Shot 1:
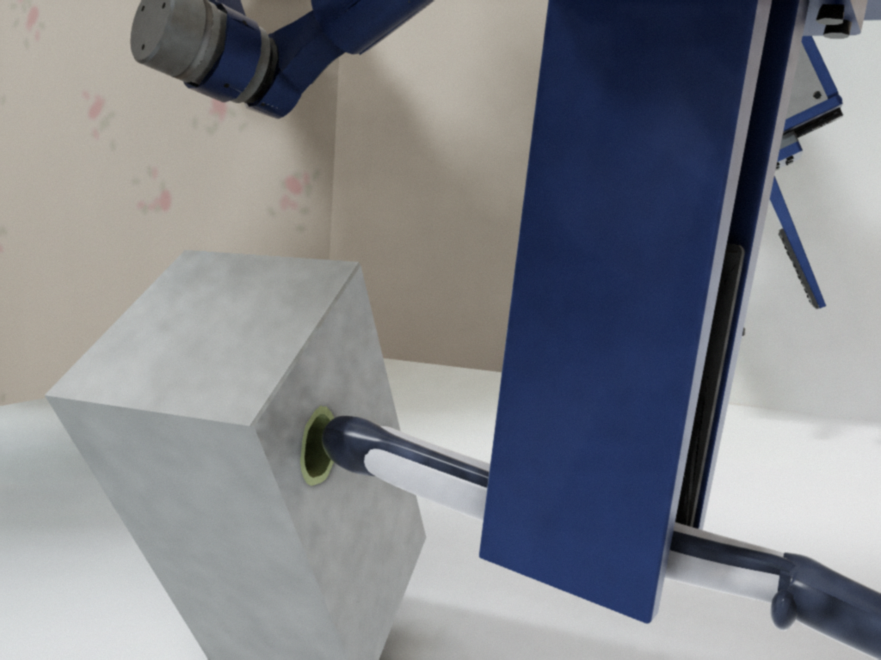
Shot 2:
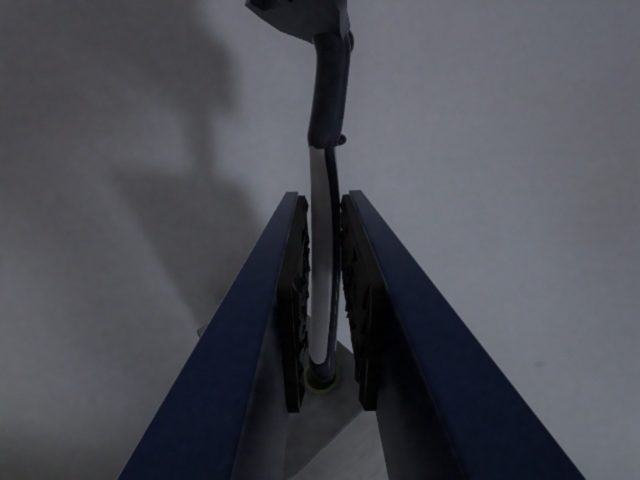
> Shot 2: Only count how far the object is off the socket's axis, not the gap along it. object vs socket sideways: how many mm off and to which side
1 mm, right
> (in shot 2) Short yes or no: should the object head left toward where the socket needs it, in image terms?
Yes
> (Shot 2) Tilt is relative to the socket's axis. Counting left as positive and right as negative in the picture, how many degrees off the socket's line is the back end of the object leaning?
-15°
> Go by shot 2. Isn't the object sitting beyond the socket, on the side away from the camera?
No
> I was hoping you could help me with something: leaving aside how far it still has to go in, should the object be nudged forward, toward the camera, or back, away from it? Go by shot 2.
back
